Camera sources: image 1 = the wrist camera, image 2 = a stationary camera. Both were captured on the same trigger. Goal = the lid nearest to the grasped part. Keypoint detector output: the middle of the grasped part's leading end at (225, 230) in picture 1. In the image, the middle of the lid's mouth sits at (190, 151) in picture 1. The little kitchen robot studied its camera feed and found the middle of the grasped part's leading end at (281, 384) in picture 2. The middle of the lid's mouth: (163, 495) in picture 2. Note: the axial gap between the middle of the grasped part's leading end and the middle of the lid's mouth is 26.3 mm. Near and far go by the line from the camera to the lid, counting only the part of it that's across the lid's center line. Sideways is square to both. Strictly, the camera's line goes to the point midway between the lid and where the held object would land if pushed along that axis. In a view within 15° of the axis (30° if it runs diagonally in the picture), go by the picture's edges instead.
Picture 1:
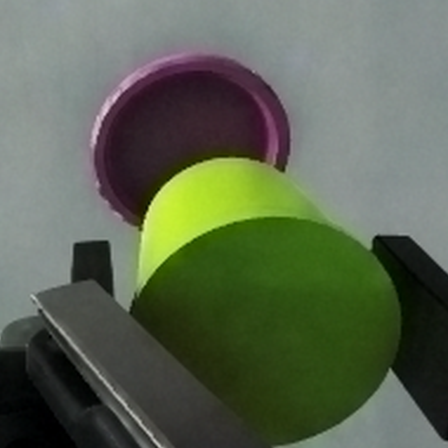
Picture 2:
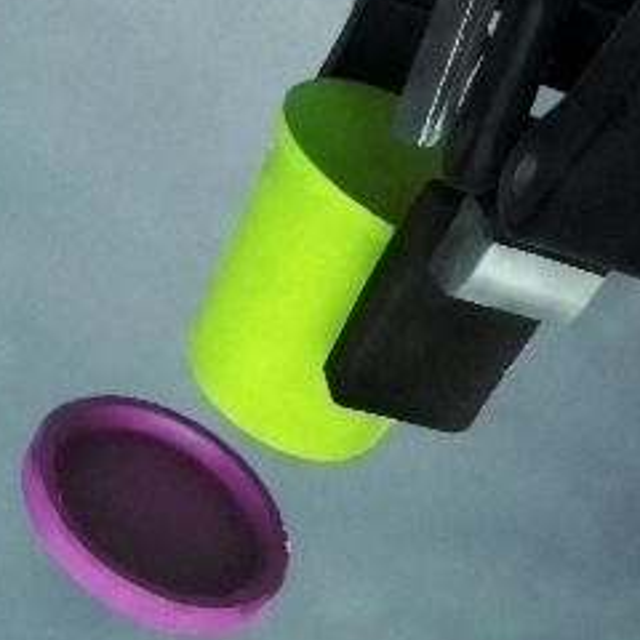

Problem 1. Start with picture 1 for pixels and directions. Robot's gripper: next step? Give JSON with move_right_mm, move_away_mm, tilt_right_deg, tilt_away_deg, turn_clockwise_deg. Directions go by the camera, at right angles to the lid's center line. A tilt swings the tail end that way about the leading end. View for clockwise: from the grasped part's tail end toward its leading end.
{"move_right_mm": -0.9, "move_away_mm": -11.4, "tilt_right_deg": -1, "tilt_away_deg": 1, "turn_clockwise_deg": 0}
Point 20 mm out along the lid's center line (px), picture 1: (200, 178)
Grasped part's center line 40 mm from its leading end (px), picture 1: (266, 316)
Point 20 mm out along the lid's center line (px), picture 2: (212, 413)
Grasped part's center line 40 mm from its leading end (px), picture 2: (393, 192)
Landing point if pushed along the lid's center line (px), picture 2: (214, 491)
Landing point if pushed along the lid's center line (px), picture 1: (208, 189)
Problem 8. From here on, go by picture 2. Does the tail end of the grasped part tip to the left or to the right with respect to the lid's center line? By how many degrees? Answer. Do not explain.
Left, 1 deg
